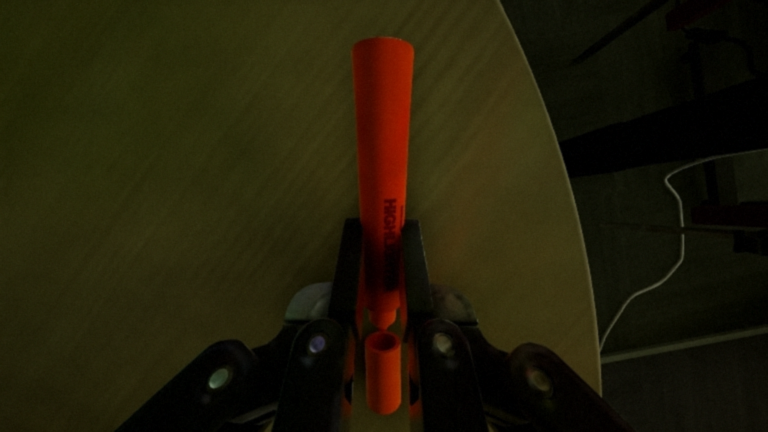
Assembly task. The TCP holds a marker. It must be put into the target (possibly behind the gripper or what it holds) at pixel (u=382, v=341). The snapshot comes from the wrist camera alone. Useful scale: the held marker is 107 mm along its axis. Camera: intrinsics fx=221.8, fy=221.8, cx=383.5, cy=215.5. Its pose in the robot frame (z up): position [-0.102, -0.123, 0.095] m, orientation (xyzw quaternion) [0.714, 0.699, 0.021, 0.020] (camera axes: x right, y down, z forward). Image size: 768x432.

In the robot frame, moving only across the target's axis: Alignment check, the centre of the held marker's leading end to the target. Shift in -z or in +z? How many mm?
0.4 mm +z
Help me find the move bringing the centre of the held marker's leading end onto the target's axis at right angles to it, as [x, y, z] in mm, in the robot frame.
[0.0, 0.1, 0.4]
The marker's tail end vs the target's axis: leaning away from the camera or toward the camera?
Toward
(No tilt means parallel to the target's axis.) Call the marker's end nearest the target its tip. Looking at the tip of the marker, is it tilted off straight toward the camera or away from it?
Away
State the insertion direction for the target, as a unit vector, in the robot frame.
[1.00, 0.00, -0.01]
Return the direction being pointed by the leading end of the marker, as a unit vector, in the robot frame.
[0.96, -0.02, -0.27]
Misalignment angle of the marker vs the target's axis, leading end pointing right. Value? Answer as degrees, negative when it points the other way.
-1.0
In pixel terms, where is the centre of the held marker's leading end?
(382, 332)
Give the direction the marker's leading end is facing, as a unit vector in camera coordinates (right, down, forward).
[0.00, 0.95, 0.32]
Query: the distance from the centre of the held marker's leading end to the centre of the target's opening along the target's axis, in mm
4.0
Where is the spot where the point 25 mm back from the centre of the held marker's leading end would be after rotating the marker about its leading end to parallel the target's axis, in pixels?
(381, 277)
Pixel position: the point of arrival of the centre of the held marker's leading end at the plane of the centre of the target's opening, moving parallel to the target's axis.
(382, 340)
